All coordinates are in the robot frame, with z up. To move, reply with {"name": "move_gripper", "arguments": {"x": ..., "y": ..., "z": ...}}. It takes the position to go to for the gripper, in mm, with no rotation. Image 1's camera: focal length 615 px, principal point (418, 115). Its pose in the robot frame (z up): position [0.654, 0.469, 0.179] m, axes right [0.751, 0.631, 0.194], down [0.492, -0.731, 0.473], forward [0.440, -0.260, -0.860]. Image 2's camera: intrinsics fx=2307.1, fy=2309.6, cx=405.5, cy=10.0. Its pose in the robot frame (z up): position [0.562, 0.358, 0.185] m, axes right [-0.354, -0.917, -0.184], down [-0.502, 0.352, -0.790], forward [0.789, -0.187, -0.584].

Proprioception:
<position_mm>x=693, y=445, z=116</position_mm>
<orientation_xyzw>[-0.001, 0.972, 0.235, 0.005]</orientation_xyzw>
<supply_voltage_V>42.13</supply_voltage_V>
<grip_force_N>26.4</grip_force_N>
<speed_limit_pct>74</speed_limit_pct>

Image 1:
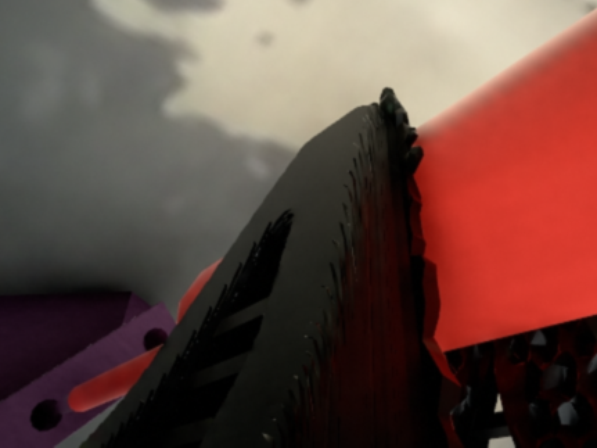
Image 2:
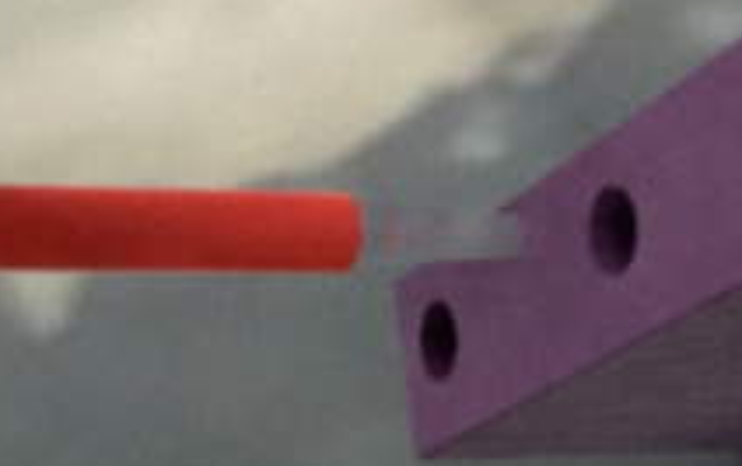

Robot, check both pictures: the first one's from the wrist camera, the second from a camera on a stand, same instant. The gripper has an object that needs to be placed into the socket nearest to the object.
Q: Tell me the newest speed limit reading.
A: 74%
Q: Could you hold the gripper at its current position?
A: {"name": "move_gripper", "arguments": {"x": 693, "y": 445, "z": 116}}
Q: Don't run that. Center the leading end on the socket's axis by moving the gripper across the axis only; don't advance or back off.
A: {"name": "move_gripper", "arguments": {"x": 692, "y": 444, "z": 117}}
